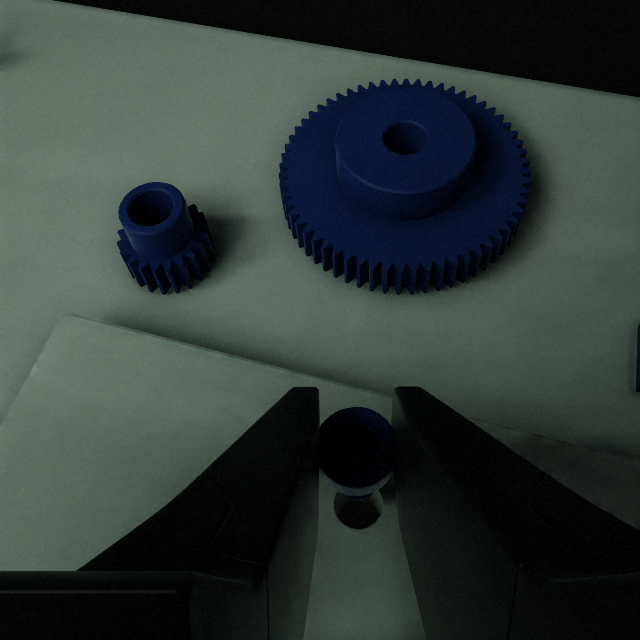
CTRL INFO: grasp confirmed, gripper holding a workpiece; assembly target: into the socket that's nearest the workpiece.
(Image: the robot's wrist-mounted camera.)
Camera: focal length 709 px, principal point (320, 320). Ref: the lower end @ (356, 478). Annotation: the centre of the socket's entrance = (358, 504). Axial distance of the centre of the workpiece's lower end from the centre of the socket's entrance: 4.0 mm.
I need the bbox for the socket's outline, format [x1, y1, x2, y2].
[334, 480, 382, 528]

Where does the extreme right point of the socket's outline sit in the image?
(382, 503)

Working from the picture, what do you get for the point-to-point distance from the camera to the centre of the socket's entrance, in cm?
13.7 cm

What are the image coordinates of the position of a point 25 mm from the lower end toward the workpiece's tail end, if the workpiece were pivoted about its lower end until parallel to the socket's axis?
(355, 430)

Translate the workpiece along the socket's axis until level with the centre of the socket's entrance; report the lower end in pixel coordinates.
(357, 484)

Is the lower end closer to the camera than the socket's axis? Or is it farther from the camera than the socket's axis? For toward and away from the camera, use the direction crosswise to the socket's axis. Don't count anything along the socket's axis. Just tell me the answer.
farther

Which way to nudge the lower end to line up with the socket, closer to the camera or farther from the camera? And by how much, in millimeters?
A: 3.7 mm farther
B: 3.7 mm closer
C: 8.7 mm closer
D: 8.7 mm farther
B

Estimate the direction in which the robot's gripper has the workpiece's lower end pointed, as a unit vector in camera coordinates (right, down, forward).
[0.05, 0.38, 0.92]

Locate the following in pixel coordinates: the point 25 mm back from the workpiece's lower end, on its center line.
(356, 450)

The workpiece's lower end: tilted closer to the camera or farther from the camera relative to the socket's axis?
farther

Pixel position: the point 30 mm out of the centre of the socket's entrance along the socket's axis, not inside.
(356, 451)
